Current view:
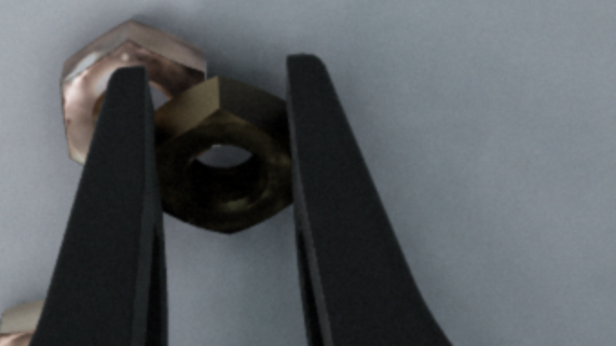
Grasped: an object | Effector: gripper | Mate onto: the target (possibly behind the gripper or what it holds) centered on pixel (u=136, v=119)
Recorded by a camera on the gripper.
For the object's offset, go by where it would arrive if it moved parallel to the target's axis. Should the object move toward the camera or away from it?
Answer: toward
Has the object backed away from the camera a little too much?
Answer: Yes
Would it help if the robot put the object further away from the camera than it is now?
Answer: No
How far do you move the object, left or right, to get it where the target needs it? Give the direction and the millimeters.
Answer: 9.4 mm left
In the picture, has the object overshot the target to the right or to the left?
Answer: It has overshot to the right.
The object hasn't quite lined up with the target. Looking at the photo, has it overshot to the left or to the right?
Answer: It has overshot to the right.
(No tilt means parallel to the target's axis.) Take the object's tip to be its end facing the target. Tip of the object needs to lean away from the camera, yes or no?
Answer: Yes
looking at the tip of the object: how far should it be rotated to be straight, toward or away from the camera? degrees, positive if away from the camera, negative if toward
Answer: +11.6°
